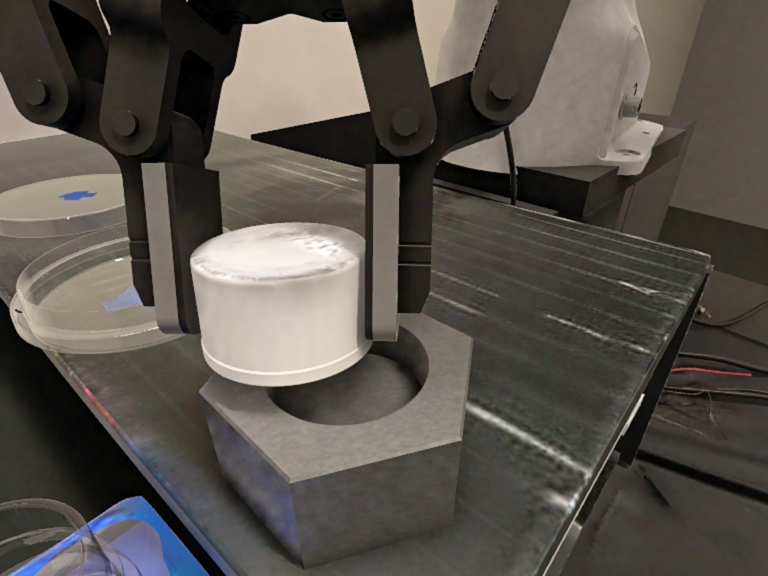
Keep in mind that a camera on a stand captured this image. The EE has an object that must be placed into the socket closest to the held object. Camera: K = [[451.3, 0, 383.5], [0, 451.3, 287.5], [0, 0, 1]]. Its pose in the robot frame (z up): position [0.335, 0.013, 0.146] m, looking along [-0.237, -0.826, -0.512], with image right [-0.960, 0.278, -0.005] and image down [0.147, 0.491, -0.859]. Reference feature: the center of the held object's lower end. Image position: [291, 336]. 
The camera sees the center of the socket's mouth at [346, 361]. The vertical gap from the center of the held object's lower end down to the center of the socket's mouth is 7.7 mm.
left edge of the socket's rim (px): [261, 372]
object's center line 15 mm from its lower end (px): [286, 280]
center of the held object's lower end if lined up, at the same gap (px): [344, 337]
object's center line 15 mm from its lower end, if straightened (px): [284, 283]
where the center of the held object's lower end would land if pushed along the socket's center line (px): [295, 360]
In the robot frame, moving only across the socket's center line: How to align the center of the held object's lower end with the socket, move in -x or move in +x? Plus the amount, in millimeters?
-x, 12.4 mm
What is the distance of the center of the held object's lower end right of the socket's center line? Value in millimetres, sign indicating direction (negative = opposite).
-12.8
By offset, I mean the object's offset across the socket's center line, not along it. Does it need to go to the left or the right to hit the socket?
right
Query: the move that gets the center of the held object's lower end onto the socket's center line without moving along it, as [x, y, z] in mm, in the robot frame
[-12.4, 4.1, 0.0]
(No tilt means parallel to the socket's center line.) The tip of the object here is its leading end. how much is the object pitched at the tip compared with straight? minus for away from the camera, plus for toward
+6°
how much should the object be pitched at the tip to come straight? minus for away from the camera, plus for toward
-6°
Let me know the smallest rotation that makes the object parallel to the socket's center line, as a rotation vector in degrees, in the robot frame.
[-6, 2, 0]
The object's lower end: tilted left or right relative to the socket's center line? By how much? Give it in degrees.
left, 1 degree
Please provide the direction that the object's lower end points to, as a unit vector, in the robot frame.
[0.04, 0.10, -0.99]
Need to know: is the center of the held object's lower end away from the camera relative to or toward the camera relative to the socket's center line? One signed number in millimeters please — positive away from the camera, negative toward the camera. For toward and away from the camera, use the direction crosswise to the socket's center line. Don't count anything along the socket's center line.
2.8
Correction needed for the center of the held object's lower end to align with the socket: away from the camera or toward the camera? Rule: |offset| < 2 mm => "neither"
toward
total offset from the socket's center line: 13.1 mm
